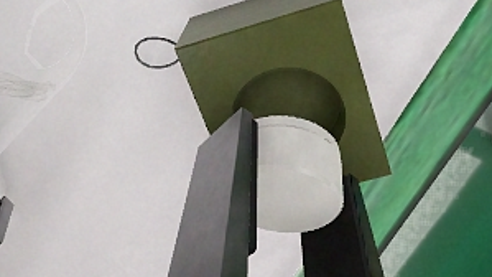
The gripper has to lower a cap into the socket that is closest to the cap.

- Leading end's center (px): [283, 151]
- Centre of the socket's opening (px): [288, 119]
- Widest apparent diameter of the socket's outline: 115 px
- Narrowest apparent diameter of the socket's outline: 101 px
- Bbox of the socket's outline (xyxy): [230, 66, 346, 168]
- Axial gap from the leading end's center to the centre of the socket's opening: 10.3 mm
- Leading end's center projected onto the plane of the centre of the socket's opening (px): [282, 134]
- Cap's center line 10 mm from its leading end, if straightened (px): [285, 171]

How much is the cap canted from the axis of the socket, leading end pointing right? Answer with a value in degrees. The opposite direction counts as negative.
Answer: +6.1

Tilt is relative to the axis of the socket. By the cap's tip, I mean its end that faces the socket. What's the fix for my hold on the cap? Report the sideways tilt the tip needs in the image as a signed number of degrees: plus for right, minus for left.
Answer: -6.1°

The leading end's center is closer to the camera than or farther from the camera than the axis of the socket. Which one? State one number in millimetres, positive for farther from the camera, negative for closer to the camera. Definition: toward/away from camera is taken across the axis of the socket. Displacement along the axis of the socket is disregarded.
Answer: +6.0

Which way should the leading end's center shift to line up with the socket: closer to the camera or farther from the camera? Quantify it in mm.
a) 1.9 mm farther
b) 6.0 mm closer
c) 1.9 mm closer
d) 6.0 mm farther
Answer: b

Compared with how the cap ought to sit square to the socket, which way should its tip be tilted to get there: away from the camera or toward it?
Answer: Away from the camera

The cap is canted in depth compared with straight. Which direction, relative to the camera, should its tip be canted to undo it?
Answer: Away from the camera

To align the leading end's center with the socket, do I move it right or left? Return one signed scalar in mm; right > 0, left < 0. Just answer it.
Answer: +2.5

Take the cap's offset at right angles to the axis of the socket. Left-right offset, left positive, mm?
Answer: 2.5 mm
